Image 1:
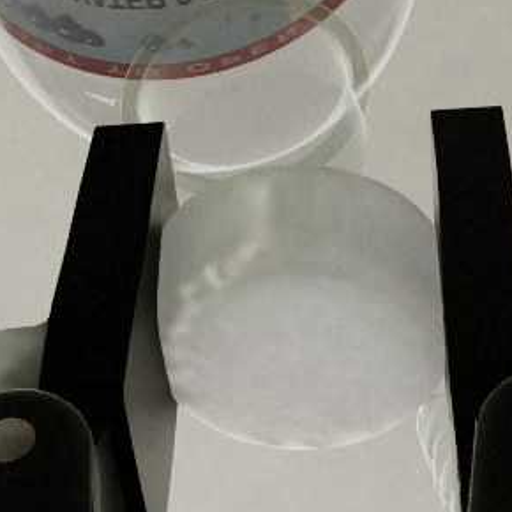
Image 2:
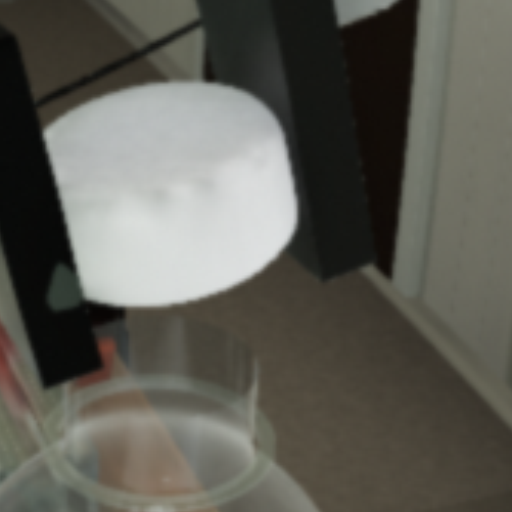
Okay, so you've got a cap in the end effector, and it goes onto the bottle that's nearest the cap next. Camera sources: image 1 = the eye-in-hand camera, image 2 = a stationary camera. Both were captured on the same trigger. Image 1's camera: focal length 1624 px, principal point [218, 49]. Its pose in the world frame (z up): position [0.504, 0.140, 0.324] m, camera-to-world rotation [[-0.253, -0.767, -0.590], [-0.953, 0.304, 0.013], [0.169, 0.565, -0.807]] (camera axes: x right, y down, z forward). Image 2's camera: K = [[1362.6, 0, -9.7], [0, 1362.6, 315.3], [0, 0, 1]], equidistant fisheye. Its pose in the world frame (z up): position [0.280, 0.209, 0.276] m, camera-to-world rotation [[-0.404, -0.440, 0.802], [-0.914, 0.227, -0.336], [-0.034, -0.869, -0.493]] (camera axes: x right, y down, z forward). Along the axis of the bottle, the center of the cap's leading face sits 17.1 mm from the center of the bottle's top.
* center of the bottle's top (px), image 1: [264, 156]
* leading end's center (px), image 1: [299, 269]
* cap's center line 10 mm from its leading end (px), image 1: [298, 348]
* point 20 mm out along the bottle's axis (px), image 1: [304, 287]
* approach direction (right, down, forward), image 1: [-0.17, -0.57, 0.81]
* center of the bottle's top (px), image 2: [161, 363]
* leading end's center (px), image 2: [167, 230]
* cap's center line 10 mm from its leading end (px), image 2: [151, 151]
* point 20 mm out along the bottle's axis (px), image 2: [165, 204]
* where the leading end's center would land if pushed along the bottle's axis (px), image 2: [163, 365]
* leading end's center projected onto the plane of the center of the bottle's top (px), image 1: [265, 159]

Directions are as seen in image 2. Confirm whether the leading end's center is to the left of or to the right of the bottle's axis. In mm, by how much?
0.3 mm right

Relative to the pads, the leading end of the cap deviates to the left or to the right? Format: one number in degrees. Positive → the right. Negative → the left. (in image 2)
0

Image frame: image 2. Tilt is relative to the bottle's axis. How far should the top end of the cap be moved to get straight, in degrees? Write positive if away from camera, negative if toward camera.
+7°

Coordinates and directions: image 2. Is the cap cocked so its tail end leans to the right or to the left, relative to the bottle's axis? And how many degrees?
11 degrees left

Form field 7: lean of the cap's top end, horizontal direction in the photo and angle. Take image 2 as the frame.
Left, 11°
